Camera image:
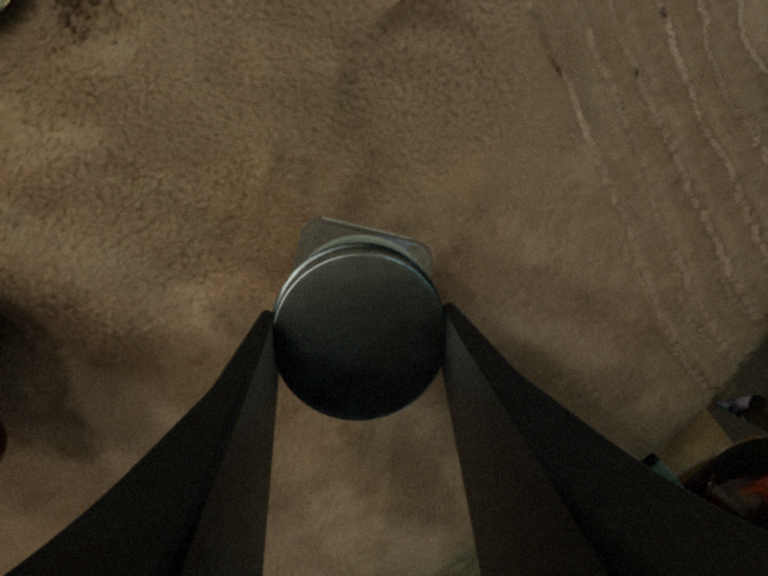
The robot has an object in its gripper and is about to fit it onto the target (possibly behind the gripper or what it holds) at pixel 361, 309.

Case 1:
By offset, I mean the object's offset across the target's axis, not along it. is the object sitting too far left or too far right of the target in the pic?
too far left

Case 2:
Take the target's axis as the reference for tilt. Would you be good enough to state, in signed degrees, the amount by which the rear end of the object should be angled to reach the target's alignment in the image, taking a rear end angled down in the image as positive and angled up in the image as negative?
-5°

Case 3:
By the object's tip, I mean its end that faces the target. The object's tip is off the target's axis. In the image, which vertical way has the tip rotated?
Up

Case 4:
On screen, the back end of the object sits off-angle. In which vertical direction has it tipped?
Down

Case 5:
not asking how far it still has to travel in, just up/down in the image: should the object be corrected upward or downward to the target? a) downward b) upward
b
